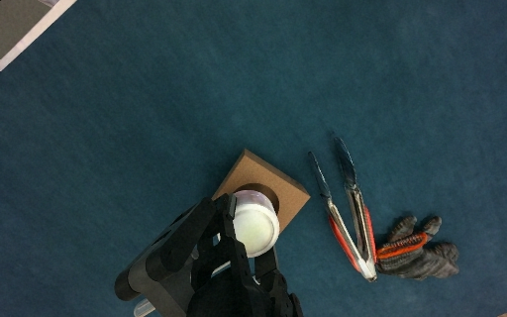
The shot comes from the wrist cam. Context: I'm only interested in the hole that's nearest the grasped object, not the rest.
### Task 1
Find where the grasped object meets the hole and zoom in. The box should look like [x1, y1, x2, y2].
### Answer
[200, 140, 320, 260]
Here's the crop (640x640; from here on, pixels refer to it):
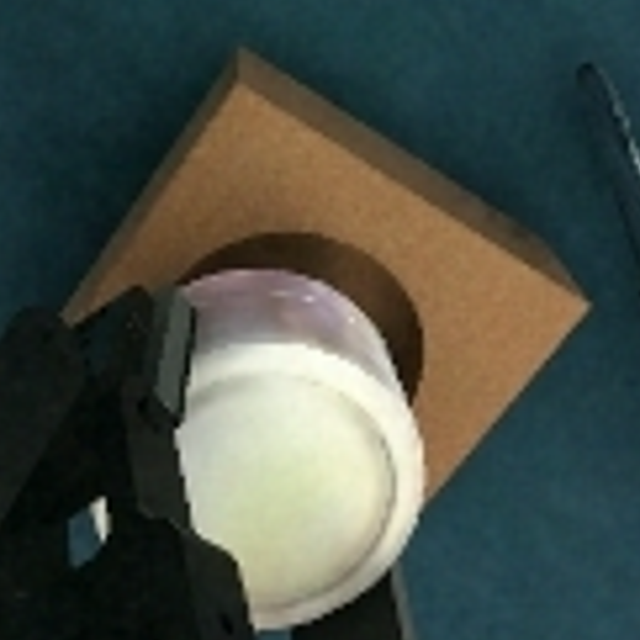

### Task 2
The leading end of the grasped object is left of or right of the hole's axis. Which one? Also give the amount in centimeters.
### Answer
0.77 cm left

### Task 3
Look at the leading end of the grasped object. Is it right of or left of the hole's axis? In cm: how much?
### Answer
0.77 cm left

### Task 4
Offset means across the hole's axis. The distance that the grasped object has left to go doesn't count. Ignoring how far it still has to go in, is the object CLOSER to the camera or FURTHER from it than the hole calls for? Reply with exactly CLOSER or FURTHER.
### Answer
FURTHER

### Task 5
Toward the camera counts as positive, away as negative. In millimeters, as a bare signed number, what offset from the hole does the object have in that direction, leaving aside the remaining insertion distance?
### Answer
-2.7

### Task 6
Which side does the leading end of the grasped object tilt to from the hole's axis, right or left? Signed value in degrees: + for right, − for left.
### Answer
-3.5
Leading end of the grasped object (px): (251, 398)
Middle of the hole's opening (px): (287, 358)
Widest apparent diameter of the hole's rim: 275 px
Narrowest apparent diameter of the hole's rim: 242 px
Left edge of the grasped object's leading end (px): (108, 407)
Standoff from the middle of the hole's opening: 1.04 cm
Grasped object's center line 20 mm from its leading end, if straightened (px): (251, 461)
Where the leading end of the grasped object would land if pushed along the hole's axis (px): (252, 370)
